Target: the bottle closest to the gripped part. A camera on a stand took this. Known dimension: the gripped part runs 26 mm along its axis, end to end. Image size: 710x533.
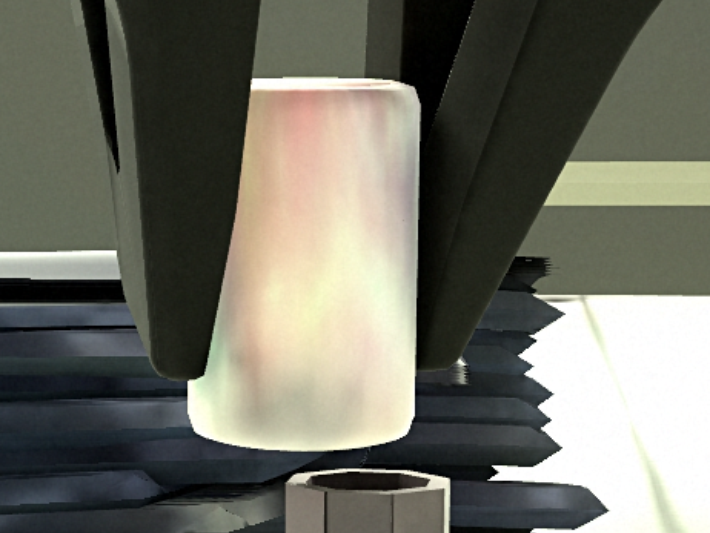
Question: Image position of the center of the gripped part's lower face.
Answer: (300, 432)
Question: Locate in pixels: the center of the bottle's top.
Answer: (368, 480)
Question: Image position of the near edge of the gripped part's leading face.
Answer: (298, 454)
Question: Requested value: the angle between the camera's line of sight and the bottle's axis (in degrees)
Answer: 81
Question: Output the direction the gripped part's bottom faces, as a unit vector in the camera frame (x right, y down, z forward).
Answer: [0.01, 0.98, 0.19]
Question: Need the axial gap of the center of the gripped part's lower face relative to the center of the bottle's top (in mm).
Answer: 4.1
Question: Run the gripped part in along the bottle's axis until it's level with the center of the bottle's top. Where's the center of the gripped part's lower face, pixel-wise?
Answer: (300, 485)
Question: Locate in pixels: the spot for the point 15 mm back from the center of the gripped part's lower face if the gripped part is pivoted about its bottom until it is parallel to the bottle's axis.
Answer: (301, 231)
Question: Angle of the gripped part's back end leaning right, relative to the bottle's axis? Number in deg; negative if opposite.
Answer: 0
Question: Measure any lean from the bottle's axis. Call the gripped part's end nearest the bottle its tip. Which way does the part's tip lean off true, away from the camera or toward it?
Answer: Away
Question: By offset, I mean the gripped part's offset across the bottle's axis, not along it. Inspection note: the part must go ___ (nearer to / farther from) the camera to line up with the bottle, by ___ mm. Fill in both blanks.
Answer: Farther from, 2.8 mm
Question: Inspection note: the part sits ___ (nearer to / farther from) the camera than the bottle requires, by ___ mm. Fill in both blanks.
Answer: Nearer to, 2.8 mm
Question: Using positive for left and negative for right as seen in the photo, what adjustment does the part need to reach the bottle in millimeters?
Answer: -5.1 mm
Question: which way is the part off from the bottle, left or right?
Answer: left
